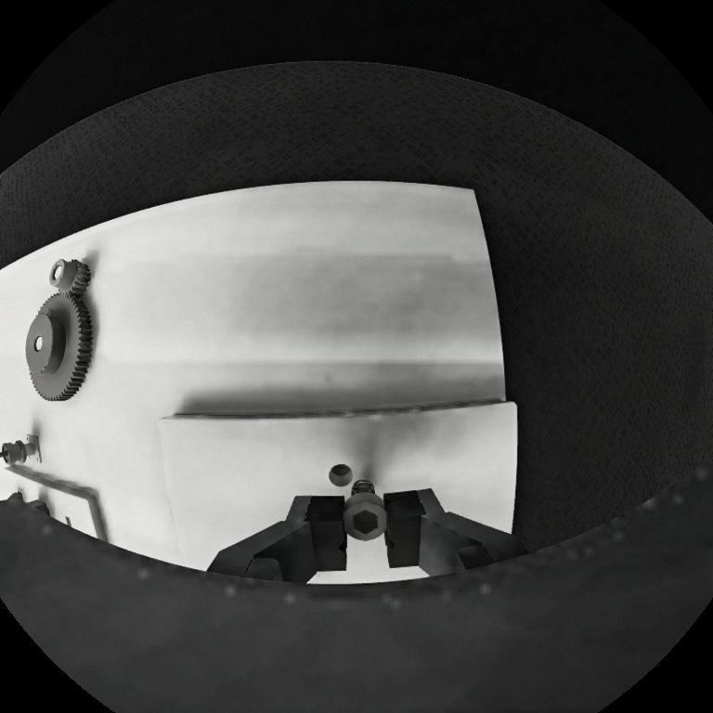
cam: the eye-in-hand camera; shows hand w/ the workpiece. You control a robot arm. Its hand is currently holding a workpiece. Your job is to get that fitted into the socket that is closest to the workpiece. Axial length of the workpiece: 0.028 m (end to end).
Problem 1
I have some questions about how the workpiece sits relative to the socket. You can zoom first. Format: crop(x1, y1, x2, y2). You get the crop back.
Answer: crop(300, 450, 400, 550)
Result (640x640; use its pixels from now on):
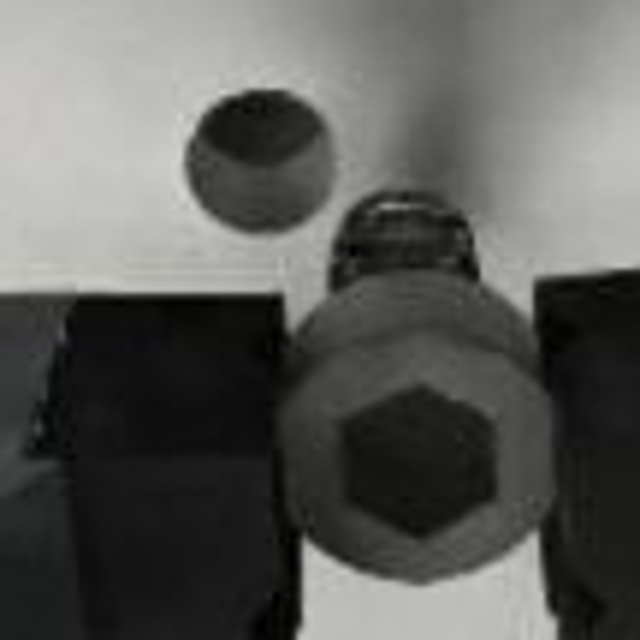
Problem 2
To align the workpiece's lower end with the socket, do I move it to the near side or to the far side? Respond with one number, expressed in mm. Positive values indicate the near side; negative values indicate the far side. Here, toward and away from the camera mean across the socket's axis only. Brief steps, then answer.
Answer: Leading end at [402, 251], socket at [262, 162]
Gap along the axis ≈ 4.3 mm
Pushed straight in, it lands at [396, 227]
Its miss has a component of 82.6 px to the far side
Scale that way ≈ 15.81 px/mm
Offset = 82.6 / 15.81 = 5.2 mm
Final answer: 5.2
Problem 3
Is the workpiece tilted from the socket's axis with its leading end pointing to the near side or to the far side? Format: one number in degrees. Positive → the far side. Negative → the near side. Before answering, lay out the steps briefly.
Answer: Leading end at [402, 251]
20 mm back along its center line: [413, 388]
If it were straight, that would be at [436, 391]
The difference has a component of 5.9 px to the near side
At about 18.67 px/mm, that's 5.9 / 18.67 = 0.3 mm
Its back end leans asin(0.3 / 20) = 1° that way, so its leading end points to the far side
Final answer: 1
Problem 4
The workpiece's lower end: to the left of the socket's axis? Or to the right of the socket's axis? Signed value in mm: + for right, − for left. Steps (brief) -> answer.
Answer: Leading end at [402, 251], socket at [262, 162]
Gap along the axis ≈ 4.3 mm
Pushed straight in, it lands at [396, 227]
Its miss has a component of 122.5 px right
Scale that way ≈ 16.98 px/mm
Offset = 122.5 / 16.98 = 7.2 mm
Final answer: 7.2
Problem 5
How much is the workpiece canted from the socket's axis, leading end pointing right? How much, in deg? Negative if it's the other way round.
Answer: 3
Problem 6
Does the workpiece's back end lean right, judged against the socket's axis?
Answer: no
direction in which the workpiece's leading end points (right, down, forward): [-0.01, 0.11, 0.99]
